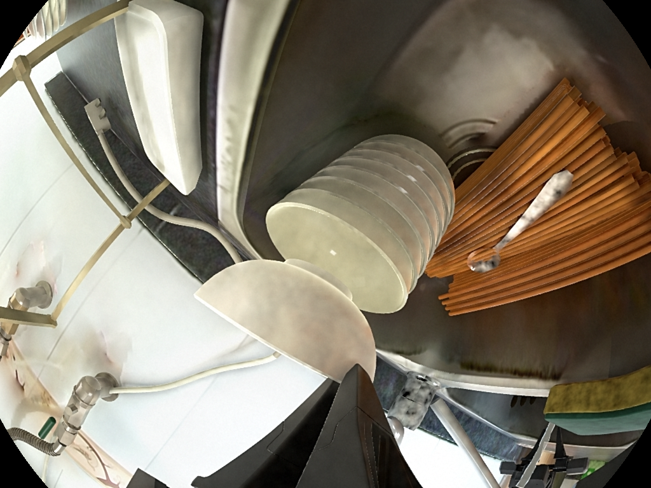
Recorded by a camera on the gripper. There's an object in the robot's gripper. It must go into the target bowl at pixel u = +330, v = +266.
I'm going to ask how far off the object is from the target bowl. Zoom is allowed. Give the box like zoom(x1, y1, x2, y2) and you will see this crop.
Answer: zoom(160, 80, 480, 400)
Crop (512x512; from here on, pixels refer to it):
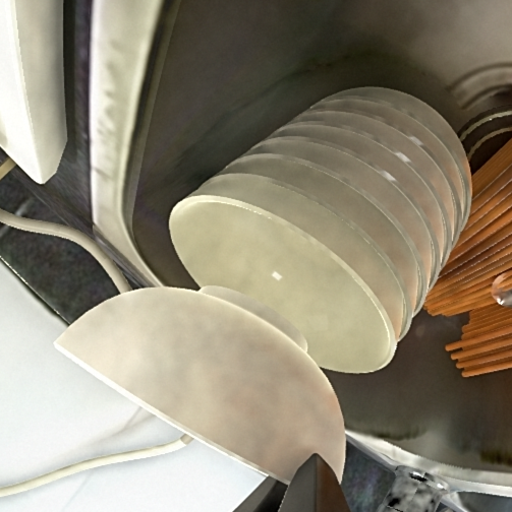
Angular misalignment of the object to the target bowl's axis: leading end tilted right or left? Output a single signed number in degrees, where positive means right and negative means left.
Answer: -5
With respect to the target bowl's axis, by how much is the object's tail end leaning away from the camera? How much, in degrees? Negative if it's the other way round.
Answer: 0
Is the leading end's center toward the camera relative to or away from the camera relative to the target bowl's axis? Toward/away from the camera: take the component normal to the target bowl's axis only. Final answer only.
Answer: toward
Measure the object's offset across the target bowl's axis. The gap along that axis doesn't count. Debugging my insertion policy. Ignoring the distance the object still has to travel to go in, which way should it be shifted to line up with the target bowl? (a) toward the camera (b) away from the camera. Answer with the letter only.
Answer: b
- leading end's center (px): (252, 322)
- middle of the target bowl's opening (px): (272, 298)
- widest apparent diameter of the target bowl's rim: 252 px
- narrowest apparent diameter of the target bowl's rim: 105 px
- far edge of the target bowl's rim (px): (249, 329)
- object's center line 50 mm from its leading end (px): (188, 432)
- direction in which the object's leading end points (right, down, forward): [0.46, -0.77, 0.45]
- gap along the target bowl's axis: 17.8 mm
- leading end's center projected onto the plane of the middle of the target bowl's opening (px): (275, 289)
